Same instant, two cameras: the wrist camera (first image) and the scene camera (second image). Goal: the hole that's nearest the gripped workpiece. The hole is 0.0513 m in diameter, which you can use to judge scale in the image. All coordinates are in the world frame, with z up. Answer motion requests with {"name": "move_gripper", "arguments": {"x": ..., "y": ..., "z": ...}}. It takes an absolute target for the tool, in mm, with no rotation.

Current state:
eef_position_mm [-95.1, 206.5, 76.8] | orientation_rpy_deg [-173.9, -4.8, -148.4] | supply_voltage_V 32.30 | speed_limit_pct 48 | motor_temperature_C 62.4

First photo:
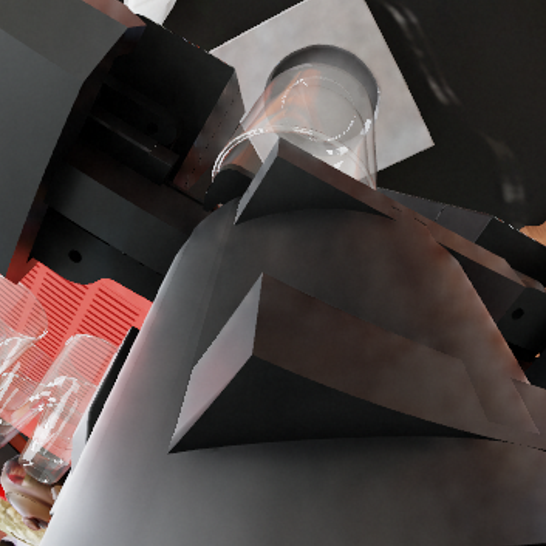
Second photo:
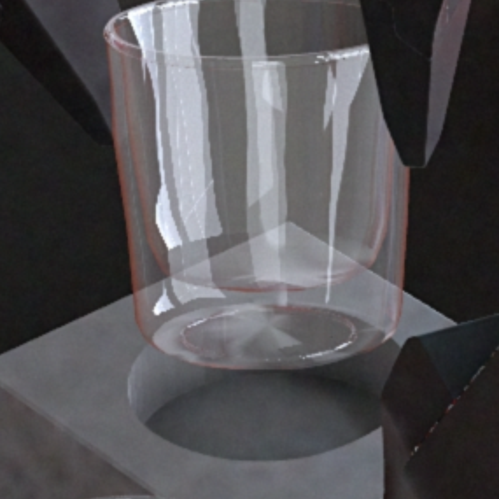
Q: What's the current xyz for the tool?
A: [-95.1, 206.5, 76.8]
